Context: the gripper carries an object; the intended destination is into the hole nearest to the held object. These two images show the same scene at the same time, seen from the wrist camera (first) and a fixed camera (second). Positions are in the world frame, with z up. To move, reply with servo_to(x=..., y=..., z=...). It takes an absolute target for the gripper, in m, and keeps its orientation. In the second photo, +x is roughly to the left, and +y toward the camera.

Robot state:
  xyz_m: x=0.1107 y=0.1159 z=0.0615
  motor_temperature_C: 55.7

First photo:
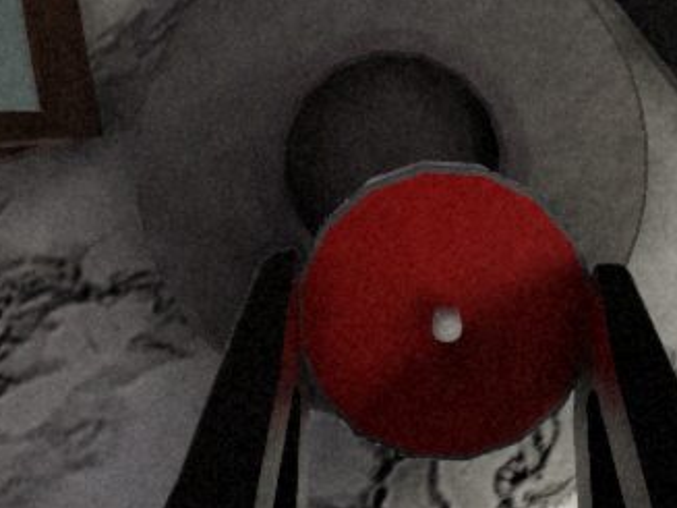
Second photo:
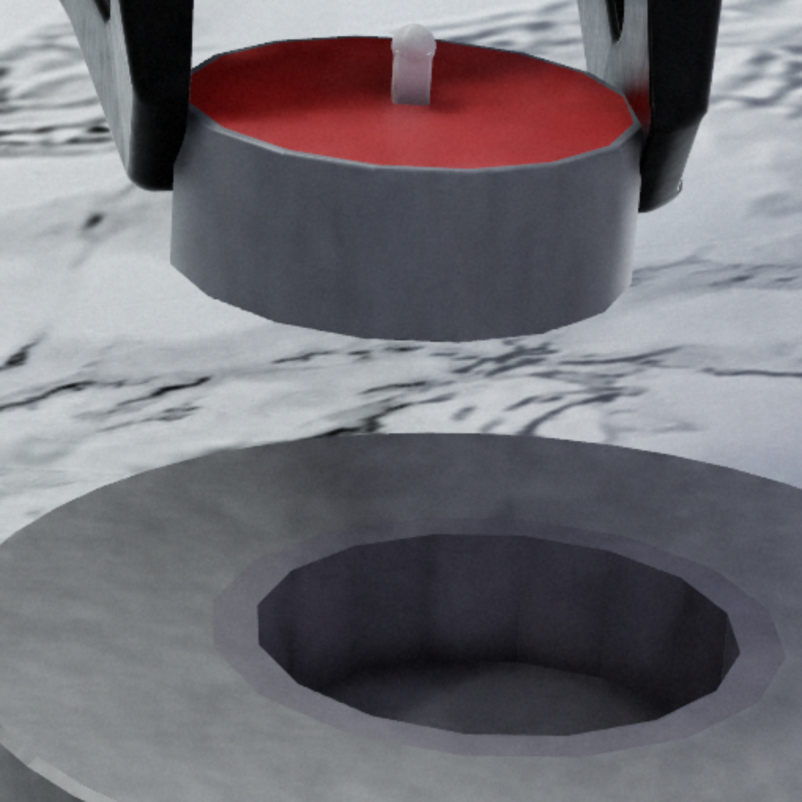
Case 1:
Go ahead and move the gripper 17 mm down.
servo_to(x=0.1107, y=0.1159, z=0.0445)
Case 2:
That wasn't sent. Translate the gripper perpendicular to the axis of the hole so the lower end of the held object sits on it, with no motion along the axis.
servo_to(x=0.1015, y=0.1317, z=0.0615)
